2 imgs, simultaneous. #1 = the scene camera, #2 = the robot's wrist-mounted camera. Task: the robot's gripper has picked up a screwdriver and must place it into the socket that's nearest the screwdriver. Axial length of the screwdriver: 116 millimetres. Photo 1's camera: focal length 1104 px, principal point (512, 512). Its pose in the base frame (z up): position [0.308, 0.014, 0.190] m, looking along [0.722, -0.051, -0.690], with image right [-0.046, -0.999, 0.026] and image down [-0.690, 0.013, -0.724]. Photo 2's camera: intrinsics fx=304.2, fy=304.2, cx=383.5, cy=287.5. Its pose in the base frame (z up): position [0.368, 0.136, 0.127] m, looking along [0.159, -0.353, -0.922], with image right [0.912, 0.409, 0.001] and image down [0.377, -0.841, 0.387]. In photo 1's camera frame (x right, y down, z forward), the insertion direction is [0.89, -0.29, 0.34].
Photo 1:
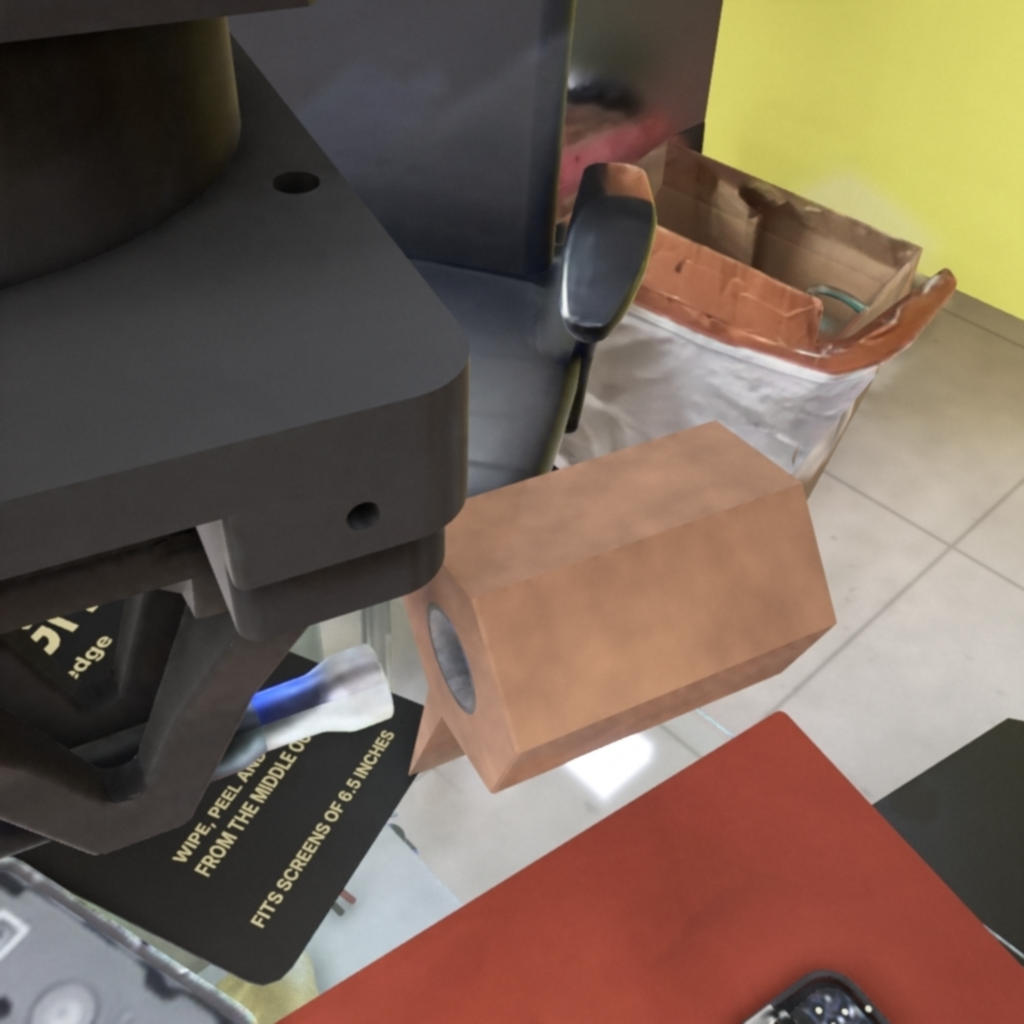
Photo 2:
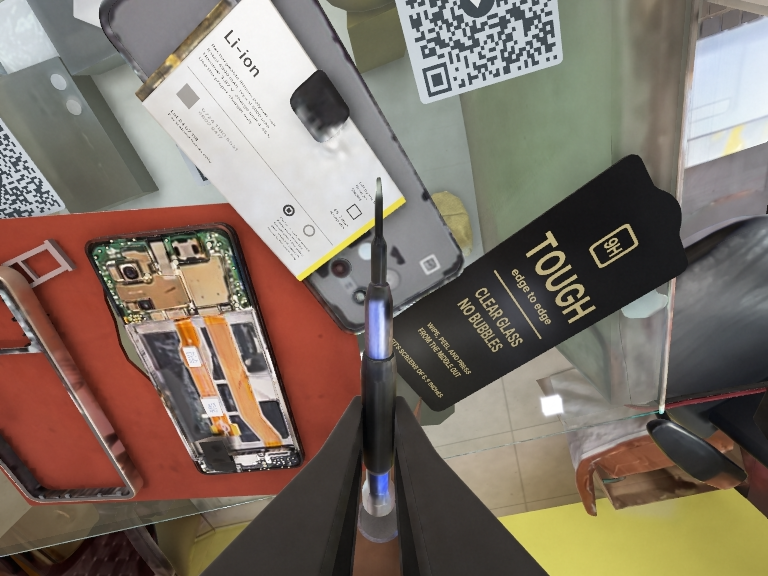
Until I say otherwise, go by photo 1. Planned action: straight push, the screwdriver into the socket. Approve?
No. Shift the screwdriver 1.8 mm away from the camera. Then push it straight in.
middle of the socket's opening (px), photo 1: (450, 658)
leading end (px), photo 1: (379, 679)
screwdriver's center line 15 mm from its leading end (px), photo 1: (287, 713)
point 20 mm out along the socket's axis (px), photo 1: (333, 701)
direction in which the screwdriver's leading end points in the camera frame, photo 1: [0.89, -0.29, 0.34]
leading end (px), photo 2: (378, 500)
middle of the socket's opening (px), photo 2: (380, 516)
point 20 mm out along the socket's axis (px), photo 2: (380, 482)
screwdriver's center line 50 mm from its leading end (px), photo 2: (378, 399)
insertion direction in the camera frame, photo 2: [0.00, 0.92, 0.39]
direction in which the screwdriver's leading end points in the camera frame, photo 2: [0.00, 0.92, 0.39]
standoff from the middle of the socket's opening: 12.4 mm
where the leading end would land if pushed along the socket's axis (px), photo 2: (378, 520)
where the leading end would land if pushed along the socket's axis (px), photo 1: (451, 653)

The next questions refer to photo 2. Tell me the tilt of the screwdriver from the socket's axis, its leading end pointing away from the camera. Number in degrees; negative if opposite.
0
